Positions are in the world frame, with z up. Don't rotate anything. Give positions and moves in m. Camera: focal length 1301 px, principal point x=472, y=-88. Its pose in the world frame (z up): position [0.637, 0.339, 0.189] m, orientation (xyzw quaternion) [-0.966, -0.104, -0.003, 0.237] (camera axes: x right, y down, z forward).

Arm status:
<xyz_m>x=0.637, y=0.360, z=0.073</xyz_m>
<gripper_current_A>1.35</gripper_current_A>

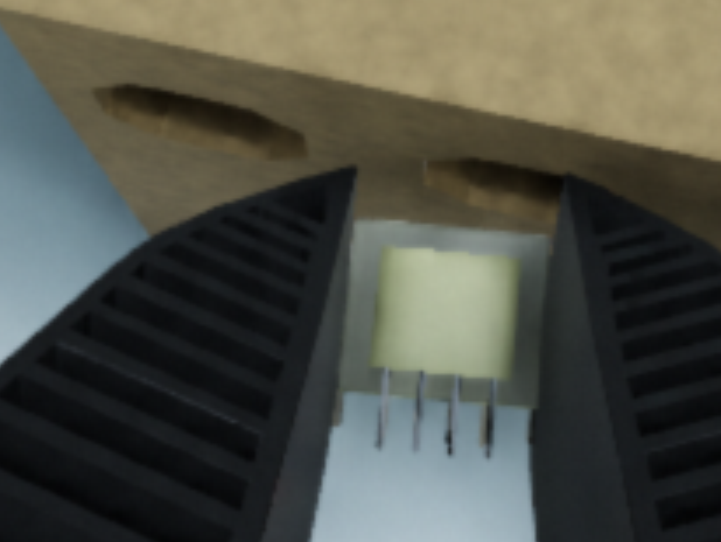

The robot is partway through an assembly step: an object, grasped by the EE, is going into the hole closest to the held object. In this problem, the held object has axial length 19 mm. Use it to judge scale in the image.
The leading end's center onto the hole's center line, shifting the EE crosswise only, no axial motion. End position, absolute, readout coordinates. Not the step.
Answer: x=0.643, y=0.360, z=0.070
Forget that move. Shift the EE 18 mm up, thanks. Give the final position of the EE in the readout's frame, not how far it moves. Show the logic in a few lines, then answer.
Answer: Now at x=0.637, y=0.360, z=0.073
Move by x=0.000, y=0.000, z=0.018
x: 0.637 + 0.000 = 0.637
y: 0.360 + 0.000 = 0.360
z: 0.073 + 0.018 = 0.091
Final answer: x=0.637, y=0.360, z=0.091
